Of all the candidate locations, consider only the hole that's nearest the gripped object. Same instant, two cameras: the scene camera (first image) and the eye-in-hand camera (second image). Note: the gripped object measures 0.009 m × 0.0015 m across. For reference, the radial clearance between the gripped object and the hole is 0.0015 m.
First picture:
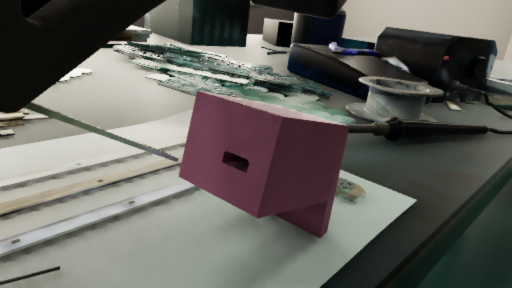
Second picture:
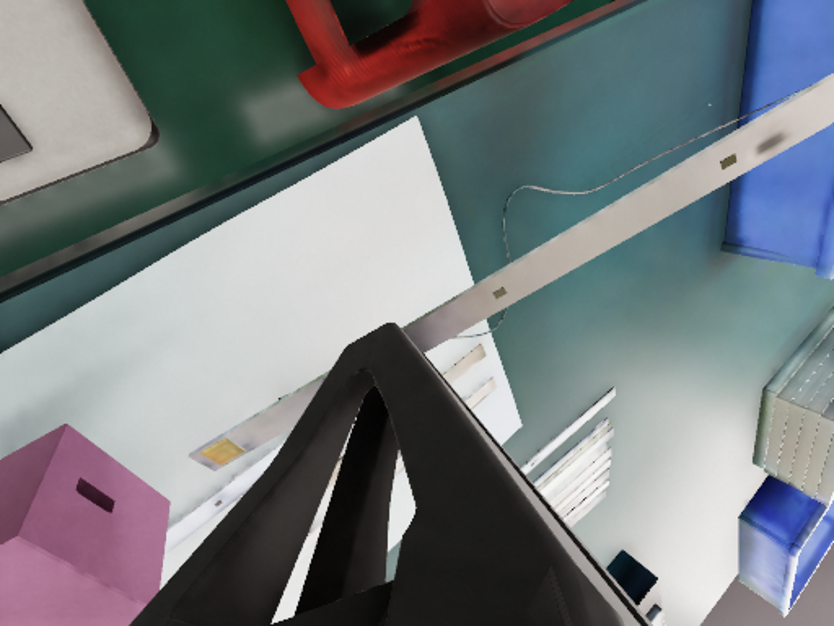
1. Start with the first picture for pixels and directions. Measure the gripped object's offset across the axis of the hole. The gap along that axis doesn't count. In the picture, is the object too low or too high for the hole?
It's too high in the picture.

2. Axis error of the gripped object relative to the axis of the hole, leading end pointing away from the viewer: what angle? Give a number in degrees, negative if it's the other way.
+18

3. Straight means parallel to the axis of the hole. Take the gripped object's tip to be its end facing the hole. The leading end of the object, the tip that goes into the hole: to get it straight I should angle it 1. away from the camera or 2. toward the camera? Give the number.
2

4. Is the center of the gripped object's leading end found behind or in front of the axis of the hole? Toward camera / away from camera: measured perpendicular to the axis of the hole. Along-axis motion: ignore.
behind

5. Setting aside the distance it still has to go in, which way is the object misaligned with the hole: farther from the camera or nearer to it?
Farther
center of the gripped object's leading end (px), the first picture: (166, 155)
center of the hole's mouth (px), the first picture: (235, 161)
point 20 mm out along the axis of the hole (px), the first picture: (194, 162)
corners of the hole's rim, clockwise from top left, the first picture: (224, 150), (249, 160), (246, 173), (221, 162)
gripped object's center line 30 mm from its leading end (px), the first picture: (98, 130)
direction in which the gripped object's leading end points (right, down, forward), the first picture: [0.33, 0.23, 0.92]
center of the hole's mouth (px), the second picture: (95, 496)
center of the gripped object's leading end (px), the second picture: (202, 462)
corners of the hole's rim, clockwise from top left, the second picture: (79, 476), (115, 500), (111, 514), (74, 490)
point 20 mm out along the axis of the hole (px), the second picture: (167, 454)
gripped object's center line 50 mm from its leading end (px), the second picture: (345, 379)
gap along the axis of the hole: 24.4 mm
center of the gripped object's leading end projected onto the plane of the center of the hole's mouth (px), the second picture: (119, 511)
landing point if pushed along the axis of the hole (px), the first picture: (219, 154)

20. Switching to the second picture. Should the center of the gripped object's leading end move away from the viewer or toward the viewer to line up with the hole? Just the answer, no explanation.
toward

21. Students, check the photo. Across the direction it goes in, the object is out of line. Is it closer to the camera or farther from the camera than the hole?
Farther
